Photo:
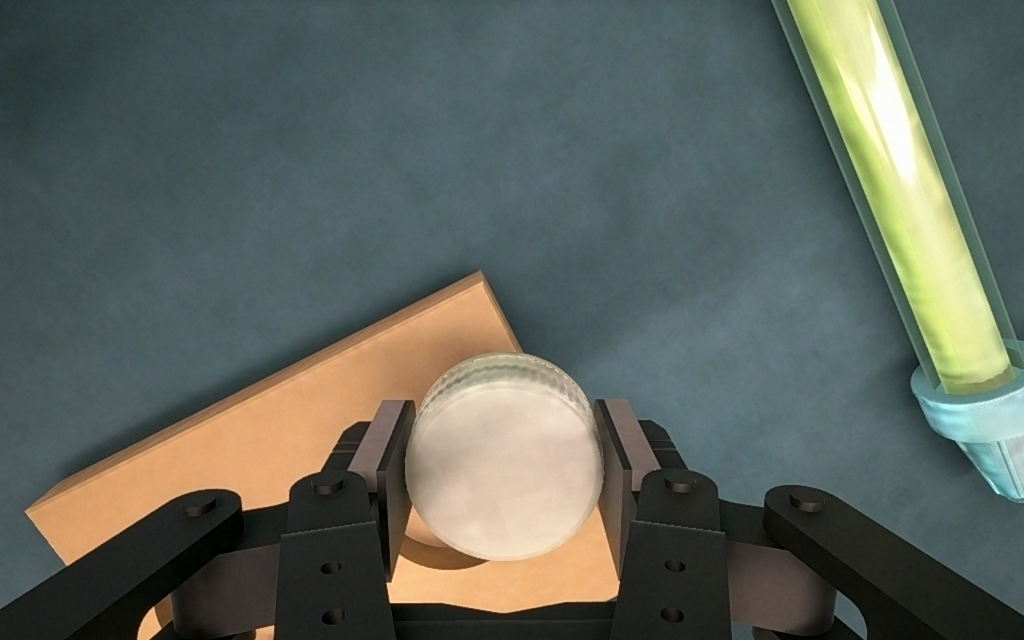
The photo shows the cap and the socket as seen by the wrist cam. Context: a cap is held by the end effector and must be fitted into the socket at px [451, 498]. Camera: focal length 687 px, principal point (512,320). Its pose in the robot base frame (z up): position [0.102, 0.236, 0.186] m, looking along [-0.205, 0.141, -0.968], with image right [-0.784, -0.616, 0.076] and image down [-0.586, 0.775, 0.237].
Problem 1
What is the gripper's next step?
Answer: Tilt the cap's back end 5° right, pivoting on its leading end. Shift the cap 14 mm left and 27 mm farther from the camera. Then guide it straight in.

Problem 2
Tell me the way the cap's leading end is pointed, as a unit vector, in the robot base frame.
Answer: [-0.07, -0.04, -1.00]

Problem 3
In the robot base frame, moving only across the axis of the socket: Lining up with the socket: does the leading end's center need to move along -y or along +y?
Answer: +y

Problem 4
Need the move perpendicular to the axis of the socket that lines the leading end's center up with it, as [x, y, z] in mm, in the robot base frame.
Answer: [-6.6, 29.4, 0.0]

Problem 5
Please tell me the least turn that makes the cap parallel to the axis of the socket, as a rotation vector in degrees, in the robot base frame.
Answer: [3, -4, 0]
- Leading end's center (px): (505,438)
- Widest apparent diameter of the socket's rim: 164 px
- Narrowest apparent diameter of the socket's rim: 147 px
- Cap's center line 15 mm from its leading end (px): (504,467)
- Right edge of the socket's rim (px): (532,492)
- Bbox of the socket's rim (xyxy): [369, 421, 532, 570]
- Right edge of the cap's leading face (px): (596,434)
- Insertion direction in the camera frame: [-0.08, -0.24, 0.97]
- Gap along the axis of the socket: 24 mm
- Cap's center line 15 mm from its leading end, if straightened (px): (510,467)
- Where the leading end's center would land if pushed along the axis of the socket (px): (499,401)
